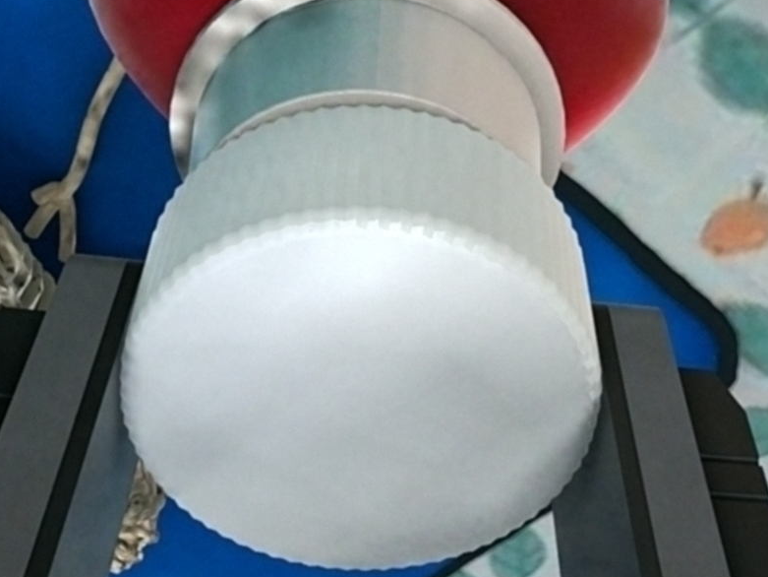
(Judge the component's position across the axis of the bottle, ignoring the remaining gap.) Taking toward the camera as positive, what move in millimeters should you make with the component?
4.9 mm
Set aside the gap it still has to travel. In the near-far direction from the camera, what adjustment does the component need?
Move it nearer the camera.
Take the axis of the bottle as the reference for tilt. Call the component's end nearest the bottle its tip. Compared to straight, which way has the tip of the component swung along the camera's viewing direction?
Away from the camera
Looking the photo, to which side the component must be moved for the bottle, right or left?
Left
